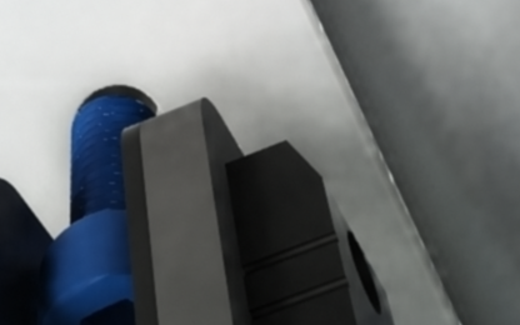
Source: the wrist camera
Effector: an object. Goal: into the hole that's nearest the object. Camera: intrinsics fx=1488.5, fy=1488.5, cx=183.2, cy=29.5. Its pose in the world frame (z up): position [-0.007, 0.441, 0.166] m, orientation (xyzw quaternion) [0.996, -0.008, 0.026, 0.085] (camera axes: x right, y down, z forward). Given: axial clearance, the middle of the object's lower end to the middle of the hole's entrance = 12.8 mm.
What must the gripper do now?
Swing the object's rear end 21° toward the top of the picture, pivoting on its leading end. Shift the object 3.1 mm toward the bottom of the picture. Then guide it straight in.
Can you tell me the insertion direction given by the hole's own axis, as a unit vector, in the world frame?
[0.00, 0.00, -1.00]
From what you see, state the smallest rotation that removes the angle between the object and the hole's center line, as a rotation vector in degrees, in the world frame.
[-21, 0, 0]
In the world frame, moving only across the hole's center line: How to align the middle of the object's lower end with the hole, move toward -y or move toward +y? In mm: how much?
3.1 mm -y
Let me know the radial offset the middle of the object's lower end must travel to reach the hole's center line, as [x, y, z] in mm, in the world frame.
[0.4, -3.1, 0.0]
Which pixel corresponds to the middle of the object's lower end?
(115, 129)
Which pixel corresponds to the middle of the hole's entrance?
(118, 129)
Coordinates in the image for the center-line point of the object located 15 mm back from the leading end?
(118, 231)
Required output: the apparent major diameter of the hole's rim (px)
90
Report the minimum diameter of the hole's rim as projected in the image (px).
86
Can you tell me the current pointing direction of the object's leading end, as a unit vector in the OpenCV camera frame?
[-0.06, -0.51, 0.86]
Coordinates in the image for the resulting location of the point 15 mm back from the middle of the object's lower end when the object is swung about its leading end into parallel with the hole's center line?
(117, 172)
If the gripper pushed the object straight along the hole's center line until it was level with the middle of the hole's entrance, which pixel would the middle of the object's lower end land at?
(114, 99)
